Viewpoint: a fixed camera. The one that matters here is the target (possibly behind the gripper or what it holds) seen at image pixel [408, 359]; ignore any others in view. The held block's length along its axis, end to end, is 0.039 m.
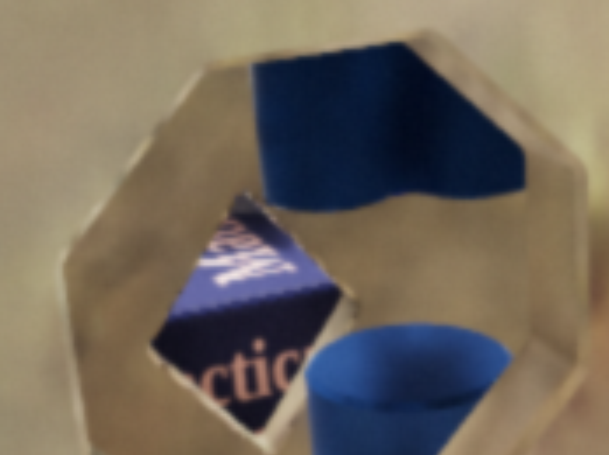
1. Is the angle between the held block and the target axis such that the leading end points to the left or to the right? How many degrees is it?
0.8° right

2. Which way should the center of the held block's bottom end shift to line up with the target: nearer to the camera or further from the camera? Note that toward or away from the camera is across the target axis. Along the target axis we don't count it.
nearer

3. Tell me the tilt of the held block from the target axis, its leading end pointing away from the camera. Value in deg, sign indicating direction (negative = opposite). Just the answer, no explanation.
1.1
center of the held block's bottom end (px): (398, 166)
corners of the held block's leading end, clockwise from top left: (268, 145), (513, 121), (559, 193), (260, 220)
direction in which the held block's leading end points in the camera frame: [0.11, 0.94, 0.33]

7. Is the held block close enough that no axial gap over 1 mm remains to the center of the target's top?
no
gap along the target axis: 26.0 mm
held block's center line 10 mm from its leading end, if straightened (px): (394, 94)
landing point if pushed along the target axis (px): (408, 343)
